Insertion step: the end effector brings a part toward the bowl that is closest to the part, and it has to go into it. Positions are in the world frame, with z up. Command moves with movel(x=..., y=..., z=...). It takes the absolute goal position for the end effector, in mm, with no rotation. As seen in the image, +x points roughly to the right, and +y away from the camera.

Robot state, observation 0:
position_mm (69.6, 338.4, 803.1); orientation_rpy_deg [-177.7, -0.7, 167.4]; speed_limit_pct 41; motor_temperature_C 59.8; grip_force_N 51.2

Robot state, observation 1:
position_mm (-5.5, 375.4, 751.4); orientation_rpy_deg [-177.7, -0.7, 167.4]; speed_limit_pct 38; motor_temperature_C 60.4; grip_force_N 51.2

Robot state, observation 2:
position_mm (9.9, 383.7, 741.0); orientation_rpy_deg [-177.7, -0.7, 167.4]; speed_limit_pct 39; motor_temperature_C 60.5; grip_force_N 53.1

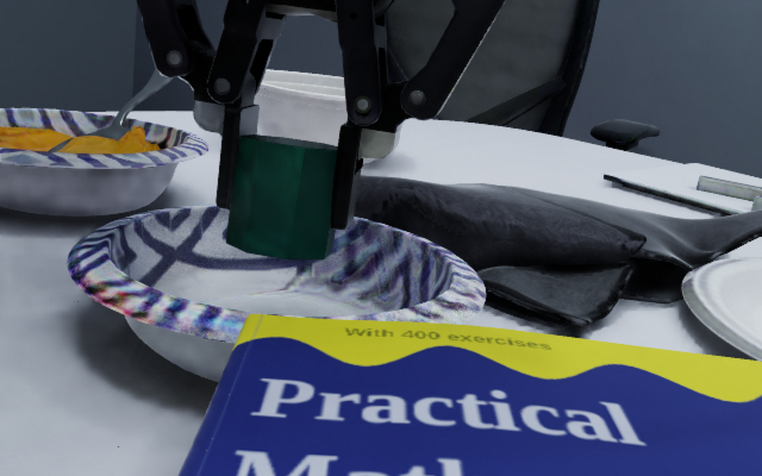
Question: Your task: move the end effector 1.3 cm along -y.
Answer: movel(x=9.9, y=370.7, z=741.0)
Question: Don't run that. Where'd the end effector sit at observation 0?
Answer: (69.6, 338.4, 803.1)
